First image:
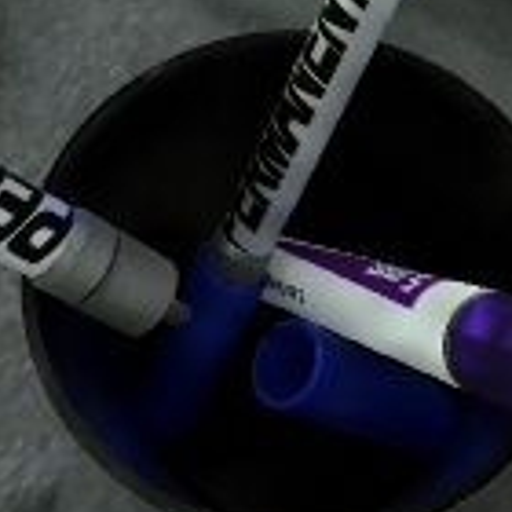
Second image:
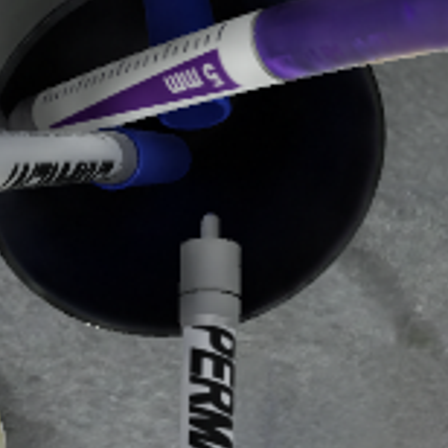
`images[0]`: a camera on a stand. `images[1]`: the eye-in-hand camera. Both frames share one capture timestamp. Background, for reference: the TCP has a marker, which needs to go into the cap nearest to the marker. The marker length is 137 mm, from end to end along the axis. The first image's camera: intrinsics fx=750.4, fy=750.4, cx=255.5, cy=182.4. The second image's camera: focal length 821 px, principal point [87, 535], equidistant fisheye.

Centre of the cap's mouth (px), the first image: [285, 362]
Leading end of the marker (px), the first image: [185, 318]
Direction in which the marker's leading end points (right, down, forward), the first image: [0.68, 0.51, 0.53]
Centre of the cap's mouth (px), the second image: [194, 113]
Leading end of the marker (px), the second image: [210, 214]
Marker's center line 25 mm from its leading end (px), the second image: [209, 323]
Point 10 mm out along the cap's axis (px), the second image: [200, 152]
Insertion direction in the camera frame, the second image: [-0.09, -1.00, -0.02]
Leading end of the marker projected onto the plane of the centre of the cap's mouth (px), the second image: [195, 110]
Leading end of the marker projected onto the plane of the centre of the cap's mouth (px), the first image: [291, 360]
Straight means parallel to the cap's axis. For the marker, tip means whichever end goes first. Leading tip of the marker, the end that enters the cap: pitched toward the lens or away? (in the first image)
Toward the lens
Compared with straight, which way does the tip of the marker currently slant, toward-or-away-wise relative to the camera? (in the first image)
Toward the camera
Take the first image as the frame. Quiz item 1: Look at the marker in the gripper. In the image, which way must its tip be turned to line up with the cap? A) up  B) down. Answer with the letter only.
A
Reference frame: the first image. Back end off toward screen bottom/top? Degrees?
Toward screen top, 6.3°
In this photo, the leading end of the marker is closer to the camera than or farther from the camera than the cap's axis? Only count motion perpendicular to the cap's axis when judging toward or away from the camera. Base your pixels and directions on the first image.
Closer
